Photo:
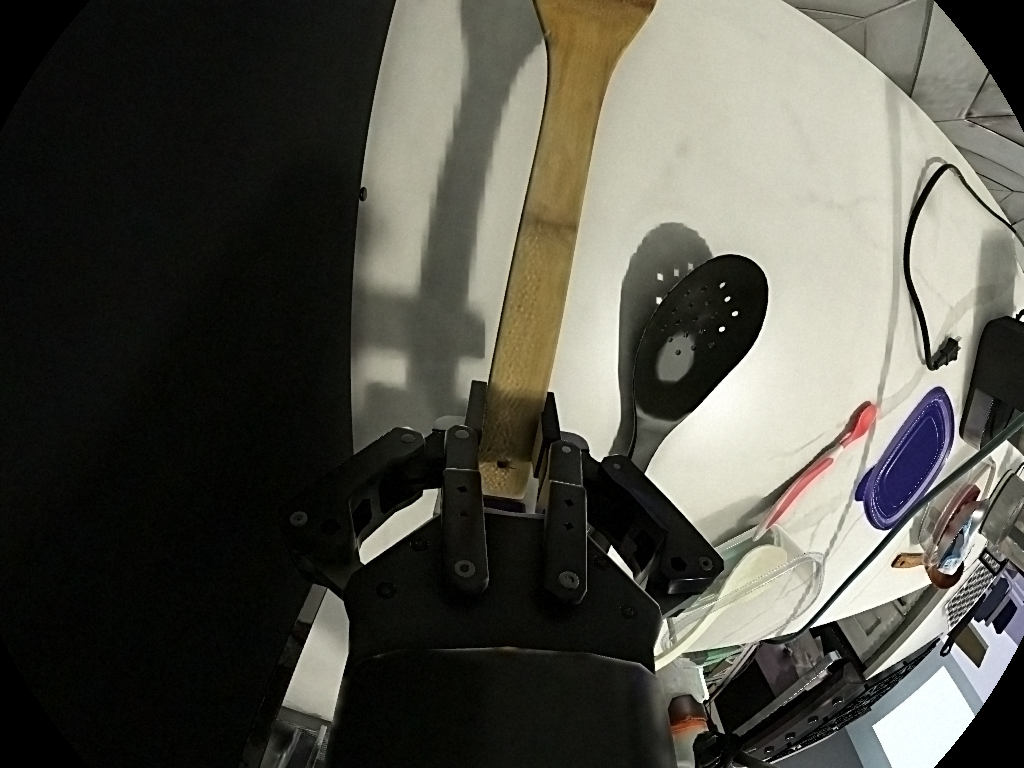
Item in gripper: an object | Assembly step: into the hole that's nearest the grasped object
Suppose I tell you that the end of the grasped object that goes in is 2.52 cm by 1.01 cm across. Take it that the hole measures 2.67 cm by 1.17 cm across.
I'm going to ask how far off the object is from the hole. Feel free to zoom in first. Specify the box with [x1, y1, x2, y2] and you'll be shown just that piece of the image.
[330, 260, 640, 570]
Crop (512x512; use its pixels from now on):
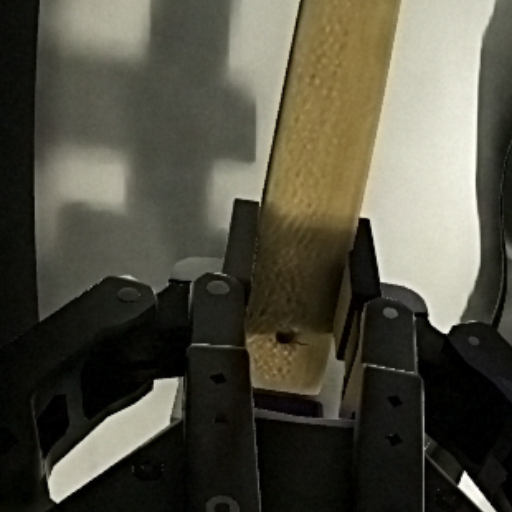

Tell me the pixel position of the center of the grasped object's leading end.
(275, 383)

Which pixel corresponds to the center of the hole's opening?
(271, 408)

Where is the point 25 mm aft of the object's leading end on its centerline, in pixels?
(290, 307)

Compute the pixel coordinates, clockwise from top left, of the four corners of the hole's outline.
(224, 388), (317, 402), (319, 428), (221, 414)

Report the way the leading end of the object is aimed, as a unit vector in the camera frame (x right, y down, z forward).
[-0.18, 0.93, 0.31]

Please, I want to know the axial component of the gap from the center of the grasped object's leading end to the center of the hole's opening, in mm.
2.6

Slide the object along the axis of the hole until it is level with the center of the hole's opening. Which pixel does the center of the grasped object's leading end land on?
(274, 390)

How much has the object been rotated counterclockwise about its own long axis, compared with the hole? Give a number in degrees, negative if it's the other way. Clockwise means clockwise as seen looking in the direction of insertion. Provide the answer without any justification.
1

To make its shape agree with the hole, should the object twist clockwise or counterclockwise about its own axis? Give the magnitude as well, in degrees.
1° clockwise

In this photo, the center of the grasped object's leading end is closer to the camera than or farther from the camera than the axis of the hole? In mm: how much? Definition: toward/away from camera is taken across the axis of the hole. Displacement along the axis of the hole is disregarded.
8.7 mm farther

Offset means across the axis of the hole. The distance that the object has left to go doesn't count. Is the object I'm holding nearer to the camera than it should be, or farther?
It's farther than it should be.

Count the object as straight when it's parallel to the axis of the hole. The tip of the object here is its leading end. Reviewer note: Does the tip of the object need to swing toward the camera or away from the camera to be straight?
The tip needs to swing 3° away from the camera.

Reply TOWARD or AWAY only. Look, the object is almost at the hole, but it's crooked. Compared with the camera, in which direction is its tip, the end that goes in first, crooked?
TOWARD

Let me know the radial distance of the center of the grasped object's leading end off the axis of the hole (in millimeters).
8.7

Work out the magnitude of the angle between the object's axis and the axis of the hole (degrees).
3
